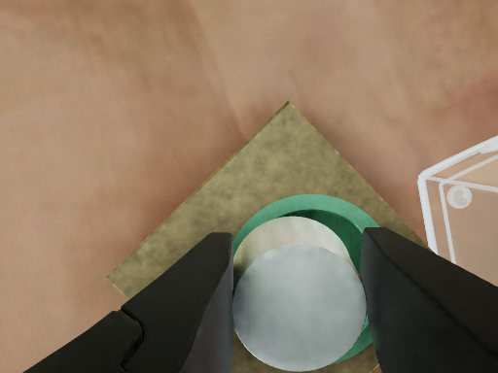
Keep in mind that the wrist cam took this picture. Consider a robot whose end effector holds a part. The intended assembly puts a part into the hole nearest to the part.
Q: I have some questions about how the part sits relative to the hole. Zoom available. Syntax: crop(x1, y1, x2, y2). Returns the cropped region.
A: crop(100, 83, 390, 373)
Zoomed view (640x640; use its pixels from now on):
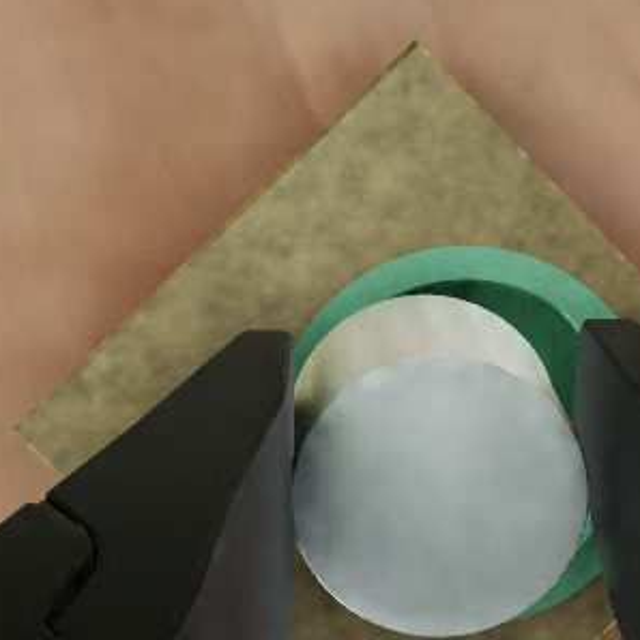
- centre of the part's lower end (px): (422, 424)
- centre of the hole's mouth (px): (465, 438)
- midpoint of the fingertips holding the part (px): (426, 395)
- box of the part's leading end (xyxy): [288, 293, 556, 550]
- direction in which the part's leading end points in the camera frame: [0.00, -0.15, 0.99]
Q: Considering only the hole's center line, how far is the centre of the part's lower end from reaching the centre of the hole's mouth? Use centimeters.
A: Hard to tell from nearly end-on: probably 0.00 to 1.20 cm. A side view would help.
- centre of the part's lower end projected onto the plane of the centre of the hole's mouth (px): (419, 414)
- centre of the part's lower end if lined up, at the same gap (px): (469, 448)
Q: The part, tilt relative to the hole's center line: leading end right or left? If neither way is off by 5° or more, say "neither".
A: neither
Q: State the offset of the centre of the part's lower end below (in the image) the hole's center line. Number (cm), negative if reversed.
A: -0.21
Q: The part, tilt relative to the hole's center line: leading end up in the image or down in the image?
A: up
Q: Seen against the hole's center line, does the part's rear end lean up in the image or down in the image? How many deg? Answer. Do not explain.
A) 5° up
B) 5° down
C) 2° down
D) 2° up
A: B
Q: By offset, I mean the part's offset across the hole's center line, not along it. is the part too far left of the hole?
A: yes
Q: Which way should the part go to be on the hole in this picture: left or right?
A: right
